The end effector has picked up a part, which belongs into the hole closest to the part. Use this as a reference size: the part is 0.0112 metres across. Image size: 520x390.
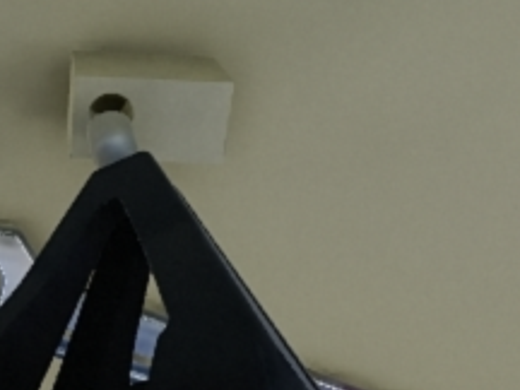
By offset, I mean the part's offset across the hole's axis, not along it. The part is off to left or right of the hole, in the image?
Left
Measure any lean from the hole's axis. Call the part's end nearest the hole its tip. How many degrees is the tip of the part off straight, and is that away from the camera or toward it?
20°, toward the camera
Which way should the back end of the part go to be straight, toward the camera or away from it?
Toward the camera, by 20°.
